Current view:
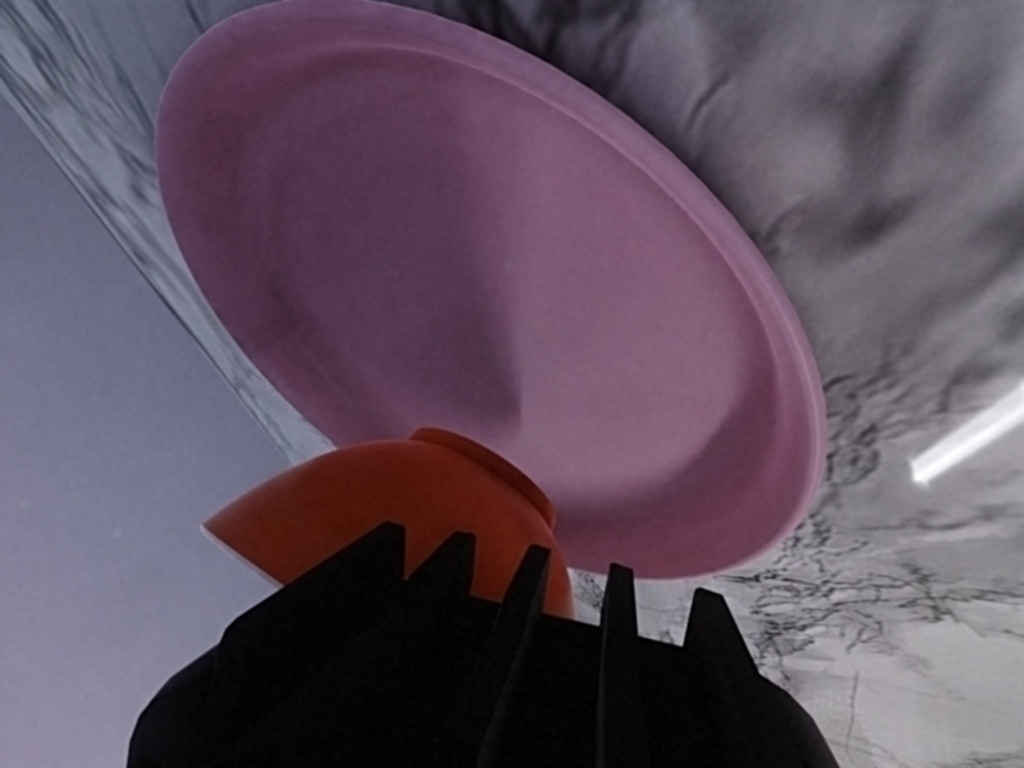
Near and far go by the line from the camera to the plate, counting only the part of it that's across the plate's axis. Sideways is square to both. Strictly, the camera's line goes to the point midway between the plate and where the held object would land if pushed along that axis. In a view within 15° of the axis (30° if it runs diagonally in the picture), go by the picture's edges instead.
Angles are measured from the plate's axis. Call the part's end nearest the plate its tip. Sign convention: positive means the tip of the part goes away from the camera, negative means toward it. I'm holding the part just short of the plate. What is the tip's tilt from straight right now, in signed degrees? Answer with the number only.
-3.2
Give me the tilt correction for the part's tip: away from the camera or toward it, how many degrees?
Away from the camera, 3.2°
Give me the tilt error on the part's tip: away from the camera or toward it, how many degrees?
Toward the camera, 3.2°
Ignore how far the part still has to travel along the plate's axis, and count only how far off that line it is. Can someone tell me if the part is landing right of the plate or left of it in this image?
It's landing right of it.
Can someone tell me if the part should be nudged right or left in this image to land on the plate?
It should be nudged left.
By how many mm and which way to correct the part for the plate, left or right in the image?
24 mm left
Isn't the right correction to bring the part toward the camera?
Yes
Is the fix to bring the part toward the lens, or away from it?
Toward the lens, 23 mm.
